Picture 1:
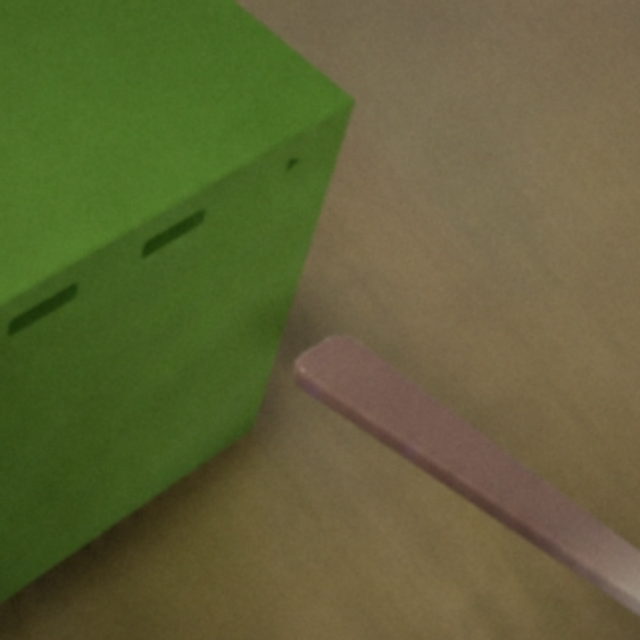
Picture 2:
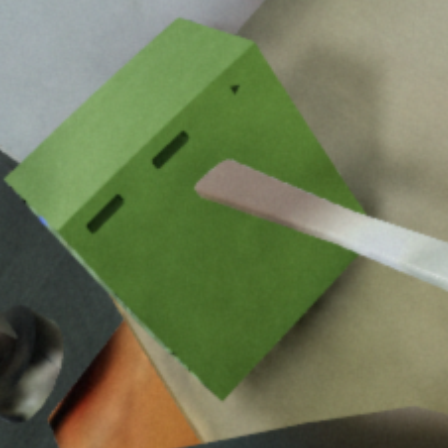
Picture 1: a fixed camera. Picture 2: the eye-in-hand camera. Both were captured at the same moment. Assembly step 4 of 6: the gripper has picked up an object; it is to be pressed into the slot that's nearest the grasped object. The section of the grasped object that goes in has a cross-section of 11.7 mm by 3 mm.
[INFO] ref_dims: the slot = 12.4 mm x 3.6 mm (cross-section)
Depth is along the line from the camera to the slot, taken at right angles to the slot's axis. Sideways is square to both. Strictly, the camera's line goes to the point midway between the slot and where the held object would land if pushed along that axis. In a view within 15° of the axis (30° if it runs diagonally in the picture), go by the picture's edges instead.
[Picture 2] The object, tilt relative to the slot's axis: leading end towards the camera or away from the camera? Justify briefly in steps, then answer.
If it were straight, the object would be seen about 33° from end-on
It's seen about 28° from end-on
Its rear end leans 33 - 28 = 5° towards the camera, so its leading end points away from the camera
Answer: away
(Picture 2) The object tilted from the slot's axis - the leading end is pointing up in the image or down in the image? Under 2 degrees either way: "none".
down
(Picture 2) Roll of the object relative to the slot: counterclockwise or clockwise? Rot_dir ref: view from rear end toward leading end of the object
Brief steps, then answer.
Across its leading end, its midline runs from (194, 190) to (227, 162)
Matched to the slot, that would run from (195, 191) to (226, 160)
So it's rolled about 5° clockwise
Answer: clockwise
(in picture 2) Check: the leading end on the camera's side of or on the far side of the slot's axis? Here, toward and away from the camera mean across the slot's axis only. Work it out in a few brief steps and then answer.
Picture 2: leading end at (211, 176), slot at (170, 149)
Picture 1: leading end at (312, 352), slot at (173, 232)
Let g be the gap along the axis, d the offset away from picture 2's camera, and s the offset downward in picture 2
s ≈ 0.7 mm
In picture 2 it looks 11.7 mm out along the axis: 0.51 g + 0.86 d = 11.7
In picture 1 it looks 24.7 mm out along the axis: 0.91 g + 0.4 d - 0.13 s = 24.7
Solving: g = 28.8 mm, d = -3.5 mm
Answer: camera's side
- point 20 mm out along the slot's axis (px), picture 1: (272, 320)
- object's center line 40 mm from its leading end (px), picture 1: (546, 517)
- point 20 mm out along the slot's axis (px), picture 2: (205, 169)
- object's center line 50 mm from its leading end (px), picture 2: (319, 218)
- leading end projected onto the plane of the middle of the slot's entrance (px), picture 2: (160, 146)
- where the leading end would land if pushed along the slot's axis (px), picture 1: (168, 224)
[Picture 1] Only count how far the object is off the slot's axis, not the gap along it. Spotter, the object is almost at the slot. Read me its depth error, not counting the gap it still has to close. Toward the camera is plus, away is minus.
+3.3 mm
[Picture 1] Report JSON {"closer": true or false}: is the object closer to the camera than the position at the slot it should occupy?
{"closer": true}
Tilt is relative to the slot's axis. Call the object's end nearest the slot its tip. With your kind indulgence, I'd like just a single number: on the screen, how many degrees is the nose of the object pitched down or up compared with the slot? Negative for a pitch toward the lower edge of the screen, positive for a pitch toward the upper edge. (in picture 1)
-6°
